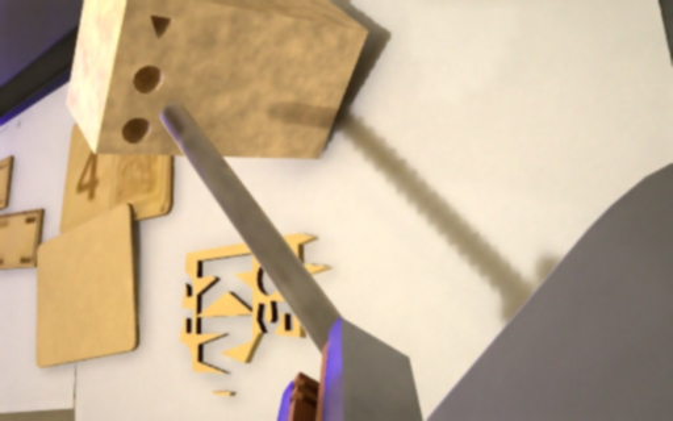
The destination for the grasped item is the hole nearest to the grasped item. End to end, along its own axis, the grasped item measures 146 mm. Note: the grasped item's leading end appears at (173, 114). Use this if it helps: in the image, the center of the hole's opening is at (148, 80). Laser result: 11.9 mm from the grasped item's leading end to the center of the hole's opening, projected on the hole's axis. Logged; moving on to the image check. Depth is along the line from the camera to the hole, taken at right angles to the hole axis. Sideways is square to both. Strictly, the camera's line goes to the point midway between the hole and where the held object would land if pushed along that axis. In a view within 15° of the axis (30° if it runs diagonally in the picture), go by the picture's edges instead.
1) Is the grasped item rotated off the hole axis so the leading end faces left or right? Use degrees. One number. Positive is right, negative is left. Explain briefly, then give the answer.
Leading end at (173, 114)
50 mm back along its center line: (248, 219)
If it were straight, that would be at (249, 216)
The difference has a component of 2.5 px left
At about 4.19 px/mm, that's 2.5 / 4.19 = 0.6 mm
Its back end leans asin(0.6 / 50) = 1° that way, so its leading end points right
So: 1
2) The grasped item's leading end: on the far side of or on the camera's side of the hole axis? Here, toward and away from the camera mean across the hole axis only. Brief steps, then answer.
Leading end at (173, 114), hole at (148, 80)
Gap along the axis ≈ 11.9 mm
Pushed straight in, it lands at (158, 94)
Its miss has a component of 17.5 px away from the camera
Scale that way ≈ 2.95 px/mm
Offset = 17.5 / 2.95 = 5.9 mm
So: Far side
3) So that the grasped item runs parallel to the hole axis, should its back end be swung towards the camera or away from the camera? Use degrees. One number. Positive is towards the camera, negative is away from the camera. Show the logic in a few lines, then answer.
If it were straight, the grasped item would be seen about 36° from end-on
It's seen about 37° from end-on
Its back end leans 37 - 36 = 1° away from the camera, so its leading end points towards the camera
So: 1
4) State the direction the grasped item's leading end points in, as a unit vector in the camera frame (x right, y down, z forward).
[-0.51, -0.60, 0.62]
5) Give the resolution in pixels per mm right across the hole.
3.5
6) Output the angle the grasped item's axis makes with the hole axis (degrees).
1°
